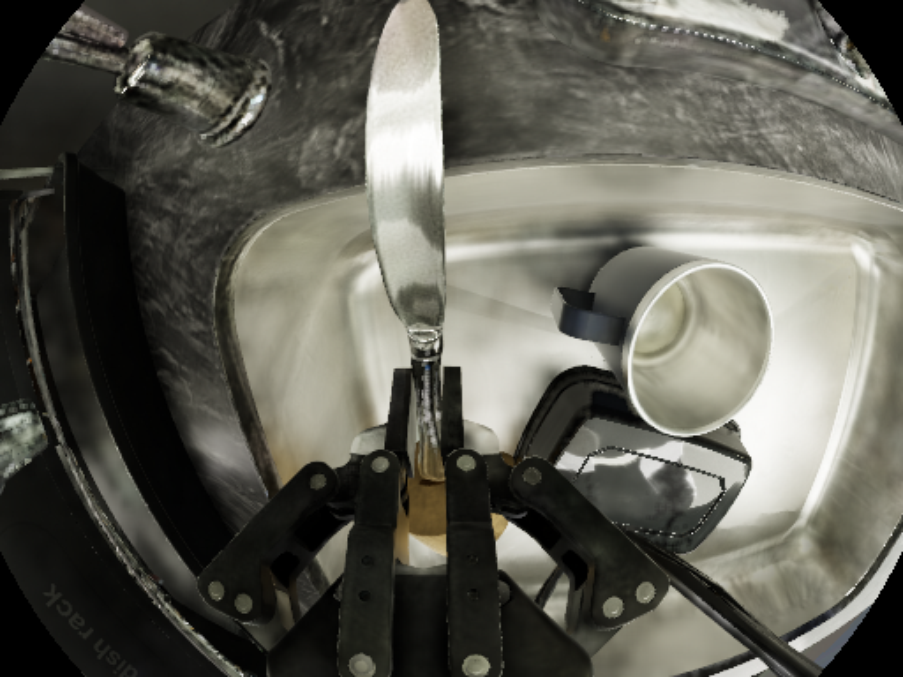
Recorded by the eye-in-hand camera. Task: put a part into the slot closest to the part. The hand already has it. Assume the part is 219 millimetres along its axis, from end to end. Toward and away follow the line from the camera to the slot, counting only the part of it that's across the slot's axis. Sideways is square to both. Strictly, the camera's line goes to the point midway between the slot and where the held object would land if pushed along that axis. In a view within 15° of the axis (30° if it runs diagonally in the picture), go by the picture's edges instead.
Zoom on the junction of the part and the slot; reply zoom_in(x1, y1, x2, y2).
zoom_in(340, 350, 520, 530)
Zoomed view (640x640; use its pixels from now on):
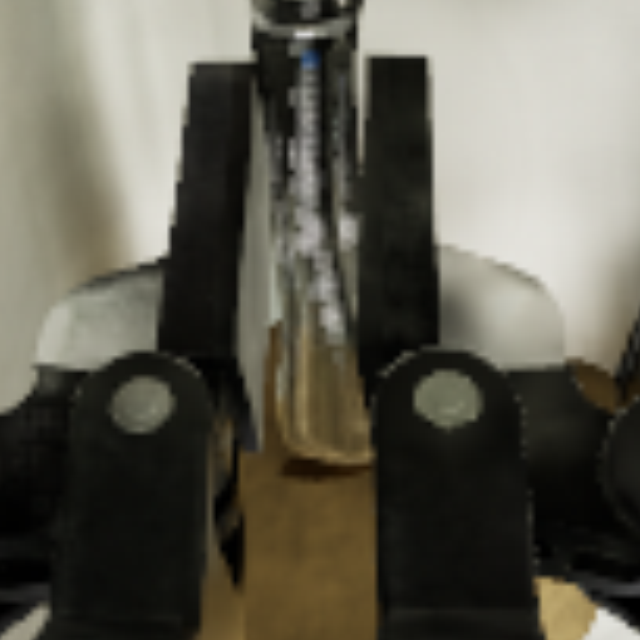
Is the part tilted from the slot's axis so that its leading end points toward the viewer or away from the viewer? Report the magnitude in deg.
Away, 15.7°
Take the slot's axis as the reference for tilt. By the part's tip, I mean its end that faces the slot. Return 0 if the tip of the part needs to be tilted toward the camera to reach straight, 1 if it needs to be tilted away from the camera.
0
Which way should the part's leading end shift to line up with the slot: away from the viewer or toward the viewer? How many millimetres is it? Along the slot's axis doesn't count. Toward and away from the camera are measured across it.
Away, 2.9 mm
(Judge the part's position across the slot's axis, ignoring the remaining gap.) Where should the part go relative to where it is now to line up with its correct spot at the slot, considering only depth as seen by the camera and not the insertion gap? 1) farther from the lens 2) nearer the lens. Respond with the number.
1
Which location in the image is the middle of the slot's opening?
(339,461)
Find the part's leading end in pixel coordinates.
(351,460)
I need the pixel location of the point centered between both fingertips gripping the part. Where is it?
(317,118)
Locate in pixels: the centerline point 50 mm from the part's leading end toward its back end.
(333,314)
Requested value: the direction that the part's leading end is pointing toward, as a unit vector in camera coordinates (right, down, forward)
[0.02, 0.74, 0.67]
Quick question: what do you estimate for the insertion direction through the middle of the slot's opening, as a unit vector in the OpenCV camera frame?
[0.35, 0.74, 0.57]
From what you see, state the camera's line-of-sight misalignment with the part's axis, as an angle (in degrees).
24.1°
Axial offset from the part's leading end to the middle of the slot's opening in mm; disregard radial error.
1.7 mm
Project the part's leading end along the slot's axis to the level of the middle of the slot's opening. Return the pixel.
(355,464)
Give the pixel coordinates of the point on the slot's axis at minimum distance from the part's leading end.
(335,456)
